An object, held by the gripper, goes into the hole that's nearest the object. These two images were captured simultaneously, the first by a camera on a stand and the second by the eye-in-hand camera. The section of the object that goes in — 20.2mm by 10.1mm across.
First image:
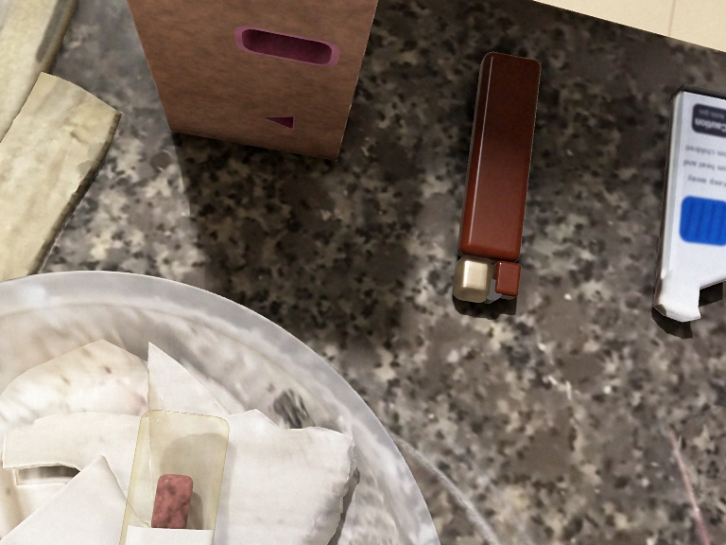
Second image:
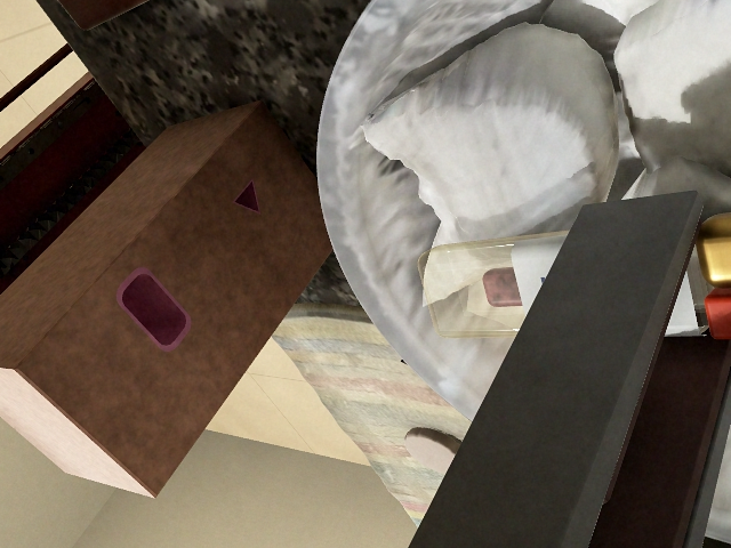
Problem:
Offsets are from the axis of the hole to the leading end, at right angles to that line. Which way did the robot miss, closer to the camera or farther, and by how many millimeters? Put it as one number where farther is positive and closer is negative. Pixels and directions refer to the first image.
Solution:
+13 mm

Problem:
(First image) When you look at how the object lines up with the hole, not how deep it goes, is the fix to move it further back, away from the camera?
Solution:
No

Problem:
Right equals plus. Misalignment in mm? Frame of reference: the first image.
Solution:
-7 mm

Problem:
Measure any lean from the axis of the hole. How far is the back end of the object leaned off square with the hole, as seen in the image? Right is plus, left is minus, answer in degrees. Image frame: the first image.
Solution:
2°
